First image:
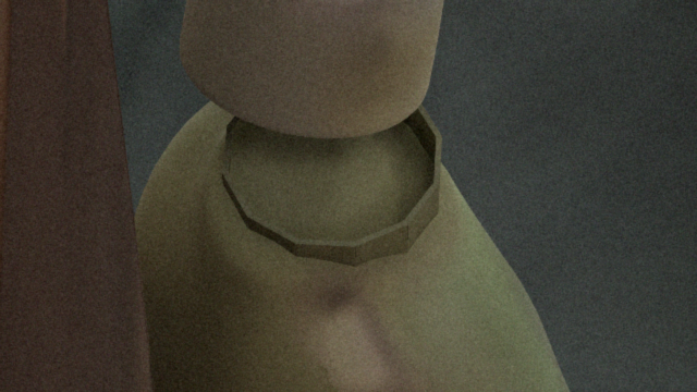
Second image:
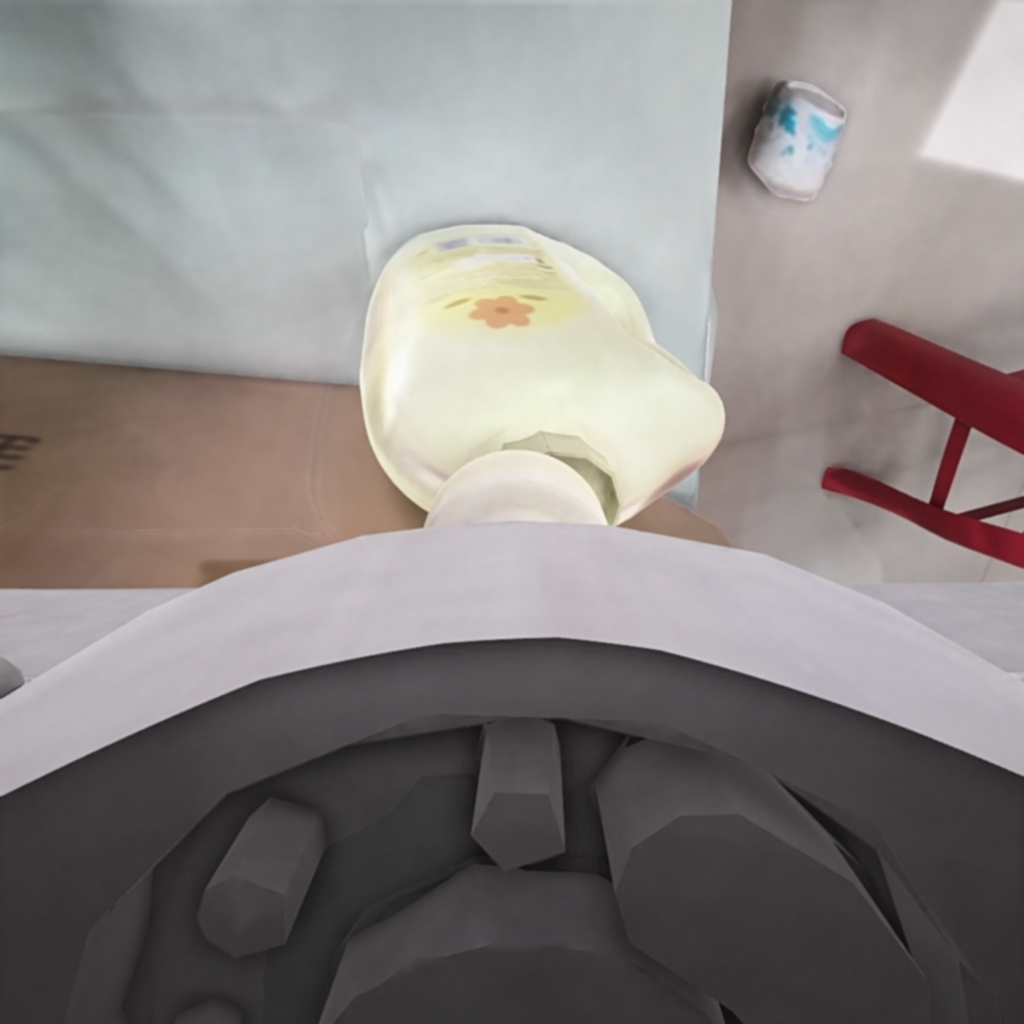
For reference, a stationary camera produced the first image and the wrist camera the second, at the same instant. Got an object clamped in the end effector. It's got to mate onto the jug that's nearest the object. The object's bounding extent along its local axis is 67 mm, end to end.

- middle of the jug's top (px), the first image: (332, 154)
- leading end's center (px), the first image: (303, 66)
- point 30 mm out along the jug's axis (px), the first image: (332, 76)
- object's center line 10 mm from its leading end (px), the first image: (310, 30)
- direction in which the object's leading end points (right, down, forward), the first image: [-0.16, 0.80, 0.58]
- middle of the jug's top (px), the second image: (551, 515)
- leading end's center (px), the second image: (515, 536)
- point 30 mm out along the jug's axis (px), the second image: (573, 570)
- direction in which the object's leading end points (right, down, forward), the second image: [0.01, -0.27, 0.96]
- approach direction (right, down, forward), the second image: [-0.17, -0.57, 0.81]
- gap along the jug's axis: 14.5 mm
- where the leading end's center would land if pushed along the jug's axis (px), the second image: (508, 511)
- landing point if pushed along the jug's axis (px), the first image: (304, 104)
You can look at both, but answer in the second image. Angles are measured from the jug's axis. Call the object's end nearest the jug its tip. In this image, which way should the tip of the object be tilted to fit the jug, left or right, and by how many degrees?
Left, 3.8 degrees
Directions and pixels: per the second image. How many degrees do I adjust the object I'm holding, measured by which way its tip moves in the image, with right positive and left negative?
-3.8°
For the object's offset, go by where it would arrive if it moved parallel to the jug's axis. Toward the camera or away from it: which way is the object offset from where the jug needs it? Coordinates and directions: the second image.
Toward
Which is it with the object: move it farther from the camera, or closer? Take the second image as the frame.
Move it farther from the camera, 7.5 mm.
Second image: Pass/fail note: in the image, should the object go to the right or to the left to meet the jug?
To the right
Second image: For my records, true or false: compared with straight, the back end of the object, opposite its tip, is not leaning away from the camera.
True
